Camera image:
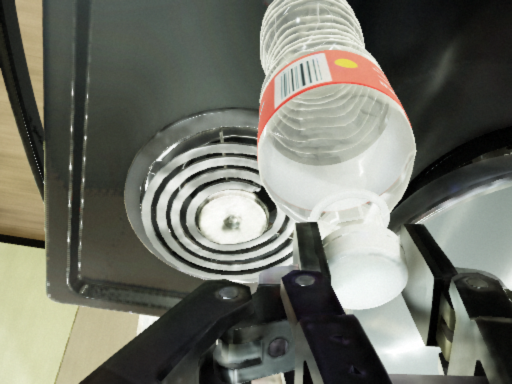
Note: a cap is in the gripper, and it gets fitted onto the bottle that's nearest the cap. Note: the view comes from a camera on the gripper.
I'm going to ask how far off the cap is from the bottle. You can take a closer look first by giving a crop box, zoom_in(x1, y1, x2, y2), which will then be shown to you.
zoom_in(290, 190, 430, 330)
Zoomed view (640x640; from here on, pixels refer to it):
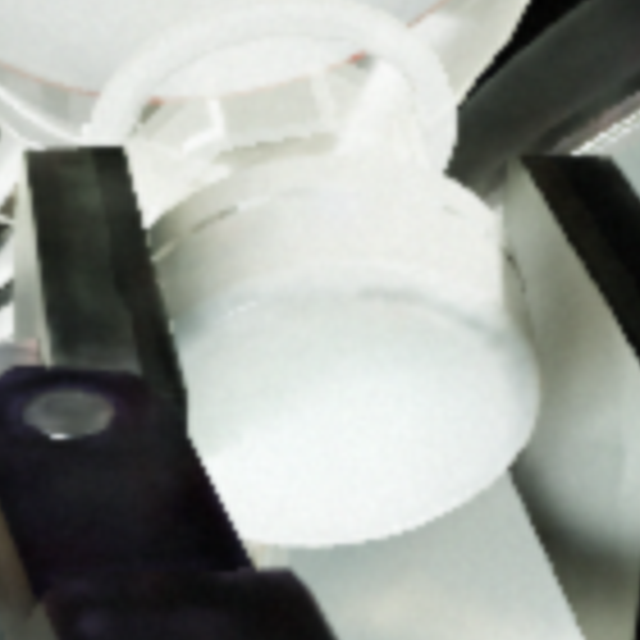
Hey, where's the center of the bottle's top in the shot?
(288, 230)
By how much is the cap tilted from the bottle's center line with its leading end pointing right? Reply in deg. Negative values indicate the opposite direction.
2
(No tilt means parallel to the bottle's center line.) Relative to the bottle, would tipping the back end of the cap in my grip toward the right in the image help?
Yes
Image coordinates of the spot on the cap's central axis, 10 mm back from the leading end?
(333, 407)
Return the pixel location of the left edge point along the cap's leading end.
(111, 336)
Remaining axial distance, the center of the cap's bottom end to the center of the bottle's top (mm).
12.4 mm
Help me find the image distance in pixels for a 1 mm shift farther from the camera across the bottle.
9.4
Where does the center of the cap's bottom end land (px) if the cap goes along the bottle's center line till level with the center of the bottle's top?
(282, 177)
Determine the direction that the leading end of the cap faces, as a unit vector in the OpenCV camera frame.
[0.01, -0.63, 0.77]
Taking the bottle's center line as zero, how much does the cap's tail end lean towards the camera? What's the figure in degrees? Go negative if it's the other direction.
0
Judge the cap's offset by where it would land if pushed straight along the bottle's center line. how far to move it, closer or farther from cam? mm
farther, 5.5 mm
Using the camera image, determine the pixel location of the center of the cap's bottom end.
(311, 298)
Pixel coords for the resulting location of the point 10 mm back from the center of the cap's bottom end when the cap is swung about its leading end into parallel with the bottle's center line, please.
(337, 406)
